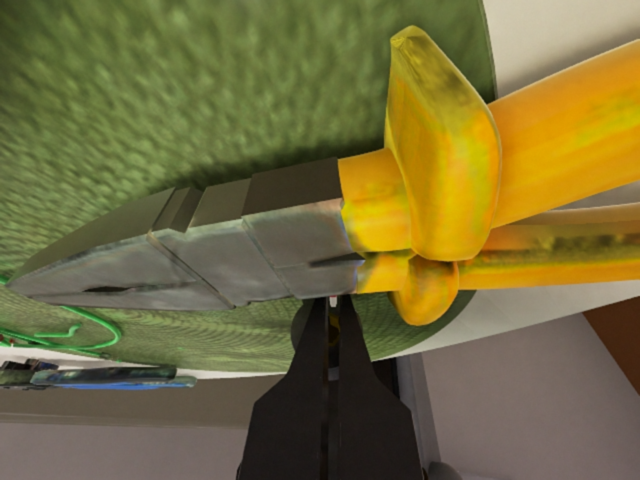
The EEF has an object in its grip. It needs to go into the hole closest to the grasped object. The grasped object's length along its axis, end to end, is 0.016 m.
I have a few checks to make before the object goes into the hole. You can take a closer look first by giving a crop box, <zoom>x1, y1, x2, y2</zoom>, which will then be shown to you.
<zoom>280, 260, 400, 380</zoom>
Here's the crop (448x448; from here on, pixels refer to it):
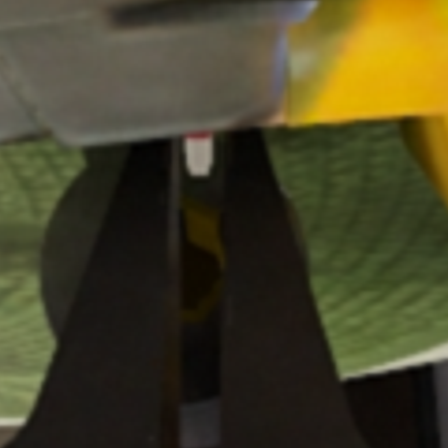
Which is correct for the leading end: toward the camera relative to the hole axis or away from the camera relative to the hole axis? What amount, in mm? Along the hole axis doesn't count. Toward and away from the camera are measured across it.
away, 6.7 mm
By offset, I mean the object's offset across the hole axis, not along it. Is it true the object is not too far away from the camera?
No
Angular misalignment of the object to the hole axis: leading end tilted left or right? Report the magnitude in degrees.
left, 2°
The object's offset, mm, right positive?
3.7 mm
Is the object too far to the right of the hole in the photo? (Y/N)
Y
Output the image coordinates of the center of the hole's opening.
(171, 255)
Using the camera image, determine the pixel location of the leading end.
(198, 167)
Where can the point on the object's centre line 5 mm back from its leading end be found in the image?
(197, 142)
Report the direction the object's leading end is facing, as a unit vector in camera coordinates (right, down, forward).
[0.06, 0.66, 0.75]
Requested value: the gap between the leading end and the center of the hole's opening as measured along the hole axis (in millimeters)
2.4 mm
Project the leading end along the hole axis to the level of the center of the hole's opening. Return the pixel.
(199, 178)
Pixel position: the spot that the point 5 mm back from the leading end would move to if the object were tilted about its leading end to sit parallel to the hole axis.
(195, 144)
